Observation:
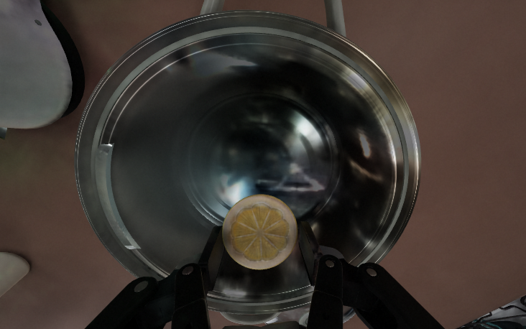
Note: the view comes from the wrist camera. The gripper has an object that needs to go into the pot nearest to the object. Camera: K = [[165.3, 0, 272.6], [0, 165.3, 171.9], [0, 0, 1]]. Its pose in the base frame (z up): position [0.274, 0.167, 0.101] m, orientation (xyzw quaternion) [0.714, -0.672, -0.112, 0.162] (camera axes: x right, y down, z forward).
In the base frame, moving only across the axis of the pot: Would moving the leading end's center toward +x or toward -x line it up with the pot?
+x
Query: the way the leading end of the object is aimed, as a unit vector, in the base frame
[-0.36, -0.04, -0.93]
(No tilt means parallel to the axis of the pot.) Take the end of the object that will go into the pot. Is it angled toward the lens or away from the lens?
Away from the lens
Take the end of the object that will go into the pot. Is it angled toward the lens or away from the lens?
Away from the lens
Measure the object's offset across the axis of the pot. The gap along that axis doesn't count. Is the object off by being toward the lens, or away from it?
Away from the lens, 12.5 mm.
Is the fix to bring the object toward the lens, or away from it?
Toward the lens, 12.5 mm.
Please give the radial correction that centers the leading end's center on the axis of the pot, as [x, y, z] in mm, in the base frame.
[12.5, 1.1, 0.0]
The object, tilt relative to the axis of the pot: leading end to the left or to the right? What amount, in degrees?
Right, 2 degrees
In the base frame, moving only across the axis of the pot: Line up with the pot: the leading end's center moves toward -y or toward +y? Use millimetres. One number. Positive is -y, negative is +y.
-1.1
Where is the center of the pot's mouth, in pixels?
[259, 209]
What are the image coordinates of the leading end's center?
[260, 230]
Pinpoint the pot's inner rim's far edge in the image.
[258, 294]
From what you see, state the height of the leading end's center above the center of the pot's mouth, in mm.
10.6 mm
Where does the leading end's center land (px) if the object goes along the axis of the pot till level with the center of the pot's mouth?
[260, 221]
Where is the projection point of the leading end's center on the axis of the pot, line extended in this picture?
[259, 217]
